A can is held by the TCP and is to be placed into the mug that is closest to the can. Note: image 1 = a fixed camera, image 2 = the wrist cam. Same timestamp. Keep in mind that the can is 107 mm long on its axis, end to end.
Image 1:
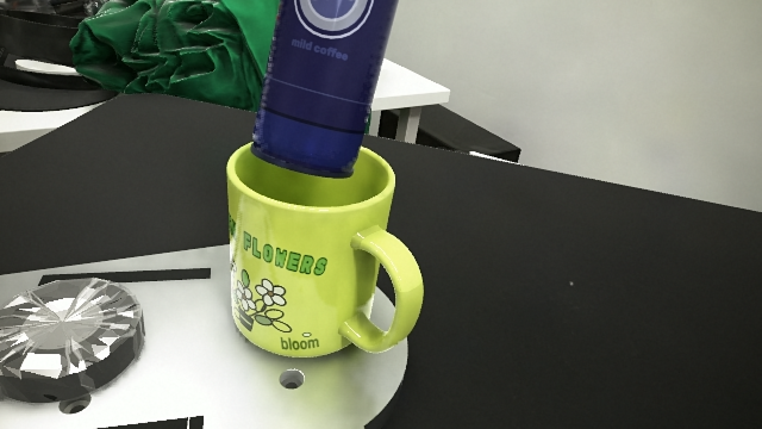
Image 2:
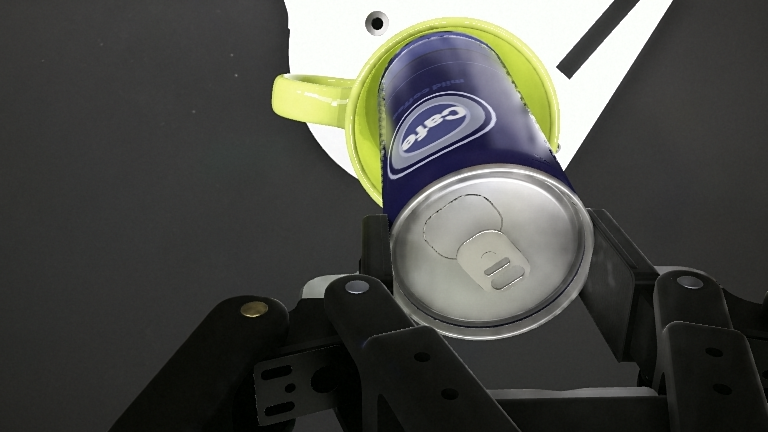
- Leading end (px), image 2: [443, 96]
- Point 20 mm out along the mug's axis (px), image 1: [316, 130]
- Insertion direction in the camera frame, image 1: [-0.14, 0.85, 0.51]
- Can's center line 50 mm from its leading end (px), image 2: [460, 155]

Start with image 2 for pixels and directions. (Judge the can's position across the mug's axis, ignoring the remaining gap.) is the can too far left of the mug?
yes
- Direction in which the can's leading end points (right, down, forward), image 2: [-0.03, -0.53, 0.85]
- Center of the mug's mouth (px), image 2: [452, 129]
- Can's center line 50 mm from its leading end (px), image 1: [327, 56]

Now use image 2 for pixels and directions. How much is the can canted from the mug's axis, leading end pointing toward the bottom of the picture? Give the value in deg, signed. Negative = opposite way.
-17

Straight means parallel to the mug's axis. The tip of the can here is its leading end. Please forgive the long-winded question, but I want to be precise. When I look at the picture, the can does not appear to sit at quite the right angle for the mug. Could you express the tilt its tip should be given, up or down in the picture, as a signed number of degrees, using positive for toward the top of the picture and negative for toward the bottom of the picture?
-17°
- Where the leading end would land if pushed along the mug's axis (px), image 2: [442, 94]
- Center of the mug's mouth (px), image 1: [313, 166]
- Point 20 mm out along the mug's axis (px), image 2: [457, 136]
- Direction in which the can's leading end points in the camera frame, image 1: [-0.26, 0.93, 0.26]
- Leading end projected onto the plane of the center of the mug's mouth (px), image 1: [301, 177]

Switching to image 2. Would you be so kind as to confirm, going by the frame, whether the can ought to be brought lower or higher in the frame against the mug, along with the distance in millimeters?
Lower, 13.5 mm

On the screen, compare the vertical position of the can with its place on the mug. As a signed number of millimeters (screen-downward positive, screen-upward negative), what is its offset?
-13.5 mm

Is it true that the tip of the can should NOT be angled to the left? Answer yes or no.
yes

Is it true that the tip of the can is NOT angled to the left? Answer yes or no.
no
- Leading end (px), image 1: [302, 161]
